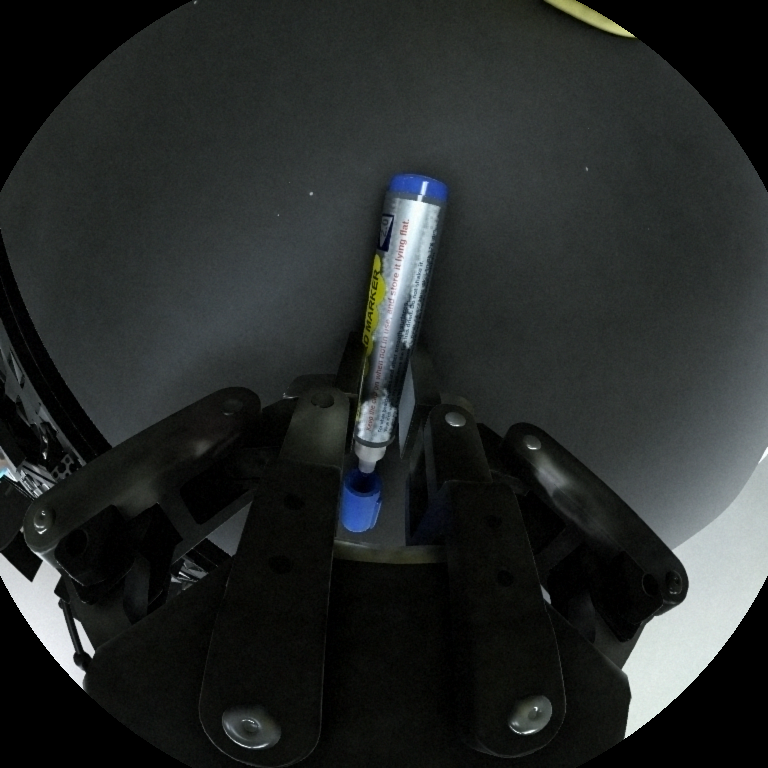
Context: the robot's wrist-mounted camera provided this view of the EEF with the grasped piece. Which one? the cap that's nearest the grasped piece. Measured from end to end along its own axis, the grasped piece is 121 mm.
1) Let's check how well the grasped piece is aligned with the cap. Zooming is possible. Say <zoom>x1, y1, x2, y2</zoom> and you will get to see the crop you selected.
<zoom>310, 430, 410, 530</zoom>
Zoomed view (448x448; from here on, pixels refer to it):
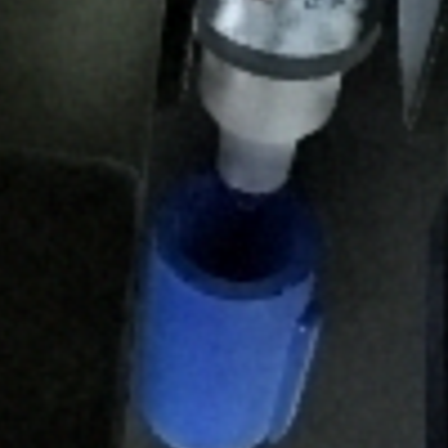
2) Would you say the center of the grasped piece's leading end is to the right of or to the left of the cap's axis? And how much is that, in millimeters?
Right, 0.4 mm
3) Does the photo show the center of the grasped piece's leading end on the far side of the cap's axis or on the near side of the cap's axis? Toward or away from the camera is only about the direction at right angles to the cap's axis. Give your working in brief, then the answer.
Leading end at (245, 205), cap at (237, 231)
Gap along the axis ≈ 2.0 mm
Pushed straight in, it lands at (243, 217)
Its miss has a component of 14.4 px to the far side
Scale that way ≈ 7.31 px/mm
Offset = 14.4 / 7.31 = 2.0 mm
So: Far side
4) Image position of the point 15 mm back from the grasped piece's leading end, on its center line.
(263, 107)
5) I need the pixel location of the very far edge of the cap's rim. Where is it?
(245, 184)
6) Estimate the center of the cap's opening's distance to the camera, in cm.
13.9 cm
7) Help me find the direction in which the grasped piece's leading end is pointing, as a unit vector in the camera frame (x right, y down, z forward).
[-0.16, 0.83, 0.53]
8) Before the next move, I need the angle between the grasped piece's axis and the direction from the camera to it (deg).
40°
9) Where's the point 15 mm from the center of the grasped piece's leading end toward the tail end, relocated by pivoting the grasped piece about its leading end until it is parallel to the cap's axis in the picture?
(262, 105)
